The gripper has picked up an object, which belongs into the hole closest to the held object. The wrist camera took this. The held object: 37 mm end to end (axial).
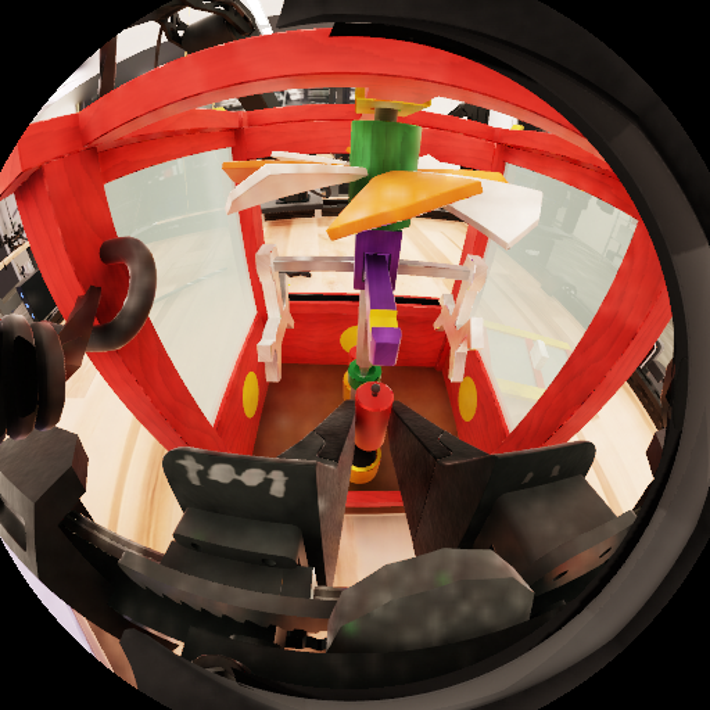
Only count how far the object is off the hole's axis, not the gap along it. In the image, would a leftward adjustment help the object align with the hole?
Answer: Yes
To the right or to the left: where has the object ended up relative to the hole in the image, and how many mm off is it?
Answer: To the right, 2.4 mm
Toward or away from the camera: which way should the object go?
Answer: Toward the camera
